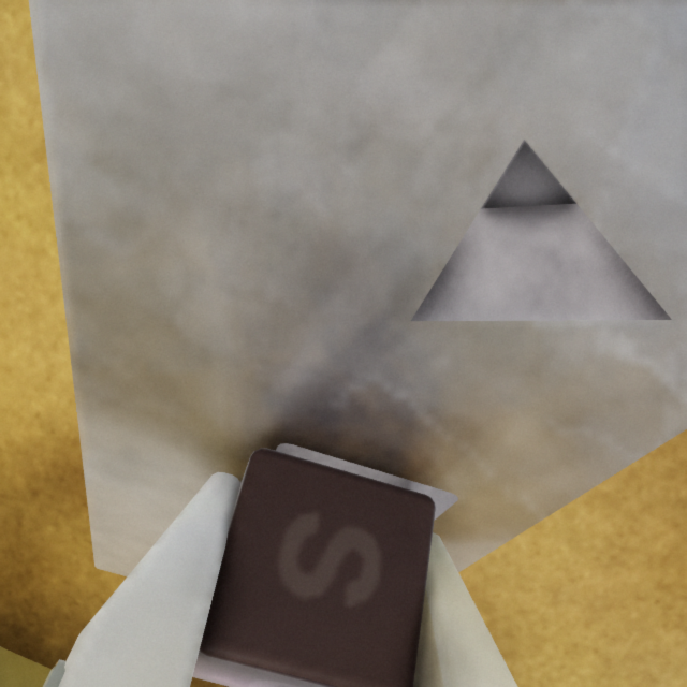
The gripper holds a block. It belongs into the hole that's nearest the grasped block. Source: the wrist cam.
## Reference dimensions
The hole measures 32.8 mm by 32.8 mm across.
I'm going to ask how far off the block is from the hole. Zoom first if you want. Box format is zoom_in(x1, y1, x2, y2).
zoom_in(200, 230, 620, 650)
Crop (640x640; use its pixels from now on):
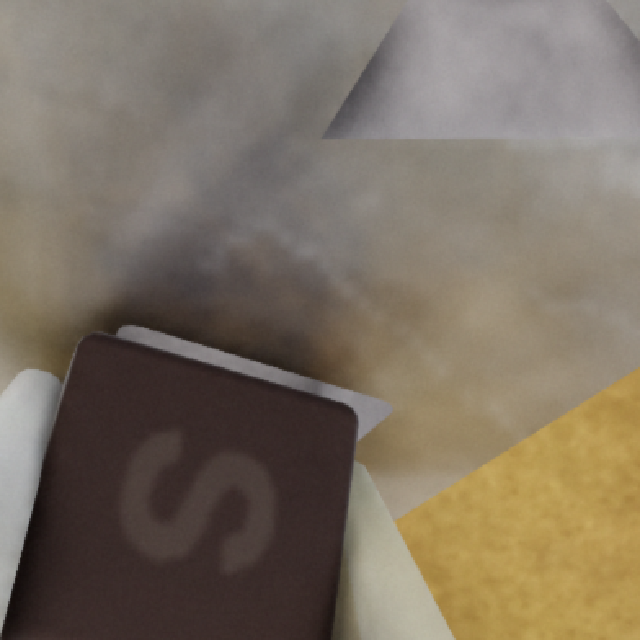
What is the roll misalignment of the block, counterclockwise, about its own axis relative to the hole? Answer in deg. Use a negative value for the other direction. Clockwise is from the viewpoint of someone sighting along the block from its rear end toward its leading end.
1
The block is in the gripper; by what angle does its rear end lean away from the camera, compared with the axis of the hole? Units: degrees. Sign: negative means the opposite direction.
1
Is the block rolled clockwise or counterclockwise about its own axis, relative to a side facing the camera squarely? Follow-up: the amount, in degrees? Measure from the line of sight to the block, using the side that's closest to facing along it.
clockwise, 9 degrees
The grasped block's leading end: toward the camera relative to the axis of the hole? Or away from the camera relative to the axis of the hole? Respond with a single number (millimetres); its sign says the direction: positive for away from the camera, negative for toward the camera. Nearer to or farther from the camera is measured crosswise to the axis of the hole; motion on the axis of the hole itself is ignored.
-4.2
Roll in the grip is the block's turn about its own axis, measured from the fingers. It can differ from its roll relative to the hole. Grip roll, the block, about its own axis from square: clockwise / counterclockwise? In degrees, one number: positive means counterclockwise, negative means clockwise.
1
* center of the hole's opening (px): (223, 413)
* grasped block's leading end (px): (194, 409)
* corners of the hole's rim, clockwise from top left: (122, 320), (400, 405), (304, 486), (76, 420)
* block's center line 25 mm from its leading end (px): (145, 630)
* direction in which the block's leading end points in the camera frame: [0.19, -0.81, 0.56]
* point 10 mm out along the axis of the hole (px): (207, 492)
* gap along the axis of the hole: 2.1 mm
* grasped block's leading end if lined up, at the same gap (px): (220, 429)
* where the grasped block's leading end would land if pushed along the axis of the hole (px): (198, 393)
